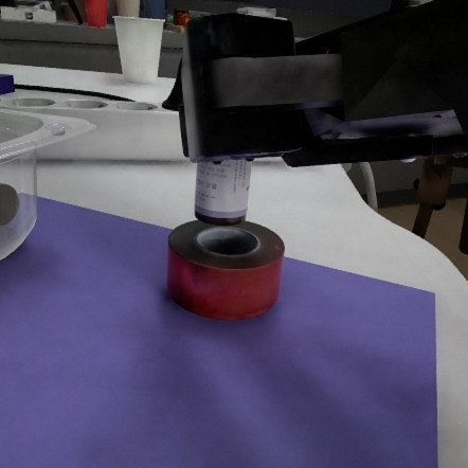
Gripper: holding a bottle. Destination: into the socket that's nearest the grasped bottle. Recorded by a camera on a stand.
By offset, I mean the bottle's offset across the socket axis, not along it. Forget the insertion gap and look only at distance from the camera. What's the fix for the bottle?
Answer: Move it toward the camera.
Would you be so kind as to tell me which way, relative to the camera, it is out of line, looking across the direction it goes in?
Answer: Away from the camera
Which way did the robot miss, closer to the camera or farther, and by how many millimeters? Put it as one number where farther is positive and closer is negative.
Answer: +5.6 mm
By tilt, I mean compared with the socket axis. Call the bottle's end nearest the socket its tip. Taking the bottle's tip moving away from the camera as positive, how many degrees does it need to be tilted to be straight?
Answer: 3°
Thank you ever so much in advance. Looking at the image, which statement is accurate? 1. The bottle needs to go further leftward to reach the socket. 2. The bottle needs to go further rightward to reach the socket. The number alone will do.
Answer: 2
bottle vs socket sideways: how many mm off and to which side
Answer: 4.3 mm, left
